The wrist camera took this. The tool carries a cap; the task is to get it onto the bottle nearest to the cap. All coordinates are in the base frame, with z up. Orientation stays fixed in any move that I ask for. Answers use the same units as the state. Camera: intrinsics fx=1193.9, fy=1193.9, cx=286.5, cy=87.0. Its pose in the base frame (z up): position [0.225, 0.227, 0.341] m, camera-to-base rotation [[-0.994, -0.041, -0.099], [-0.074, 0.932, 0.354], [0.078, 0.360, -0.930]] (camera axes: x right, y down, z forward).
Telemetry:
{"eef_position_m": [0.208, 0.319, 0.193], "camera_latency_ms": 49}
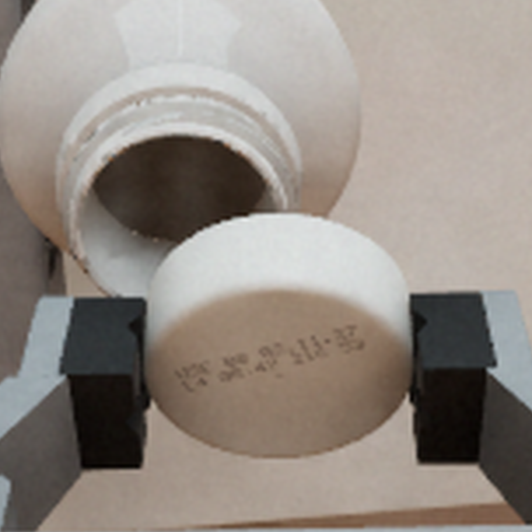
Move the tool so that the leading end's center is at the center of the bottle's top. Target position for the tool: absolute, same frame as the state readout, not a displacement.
[0.223, 0.311, 0.183]
